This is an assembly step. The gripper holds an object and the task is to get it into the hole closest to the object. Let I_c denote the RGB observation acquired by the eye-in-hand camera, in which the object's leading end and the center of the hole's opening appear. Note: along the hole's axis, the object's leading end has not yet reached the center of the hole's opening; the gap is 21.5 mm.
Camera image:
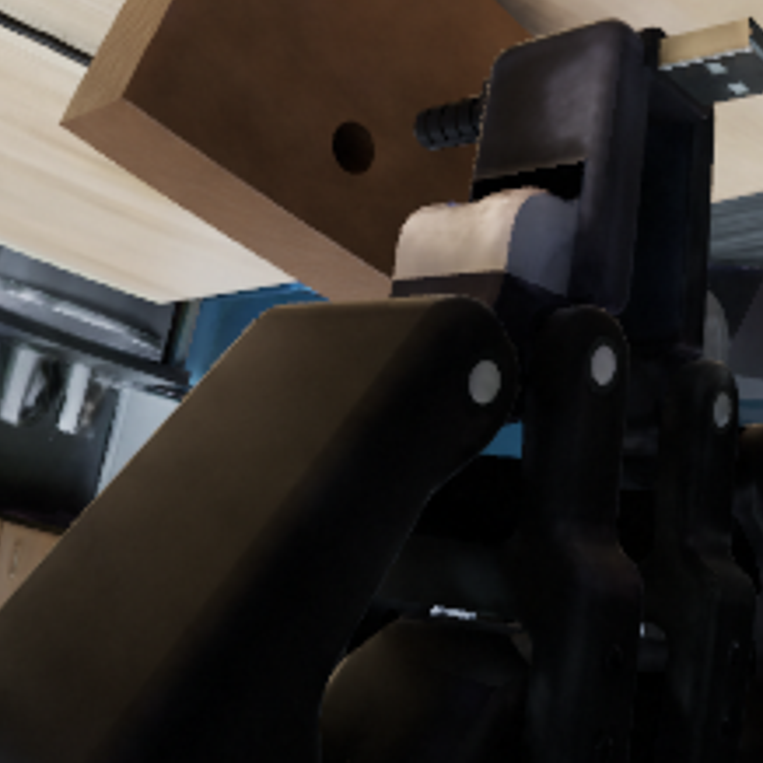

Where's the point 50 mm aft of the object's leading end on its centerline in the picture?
x=720, y=65

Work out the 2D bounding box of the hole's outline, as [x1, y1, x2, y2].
[332, 121, 374, 174]

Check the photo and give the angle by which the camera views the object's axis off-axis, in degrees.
49°

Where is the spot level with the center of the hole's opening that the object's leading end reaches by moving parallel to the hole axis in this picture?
x=340, y=149

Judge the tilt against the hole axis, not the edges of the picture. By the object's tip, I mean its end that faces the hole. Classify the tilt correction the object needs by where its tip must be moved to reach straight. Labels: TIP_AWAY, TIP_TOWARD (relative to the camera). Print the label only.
TIP_AWAY

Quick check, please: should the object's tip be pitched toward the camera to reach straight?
No

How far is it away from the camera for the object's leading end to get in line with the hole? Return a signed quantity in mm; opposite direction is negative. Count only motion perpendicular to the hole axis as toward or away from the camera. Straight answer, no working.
3.0

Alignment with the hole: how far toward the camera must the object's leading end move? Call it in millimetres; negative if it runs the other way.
-3.0
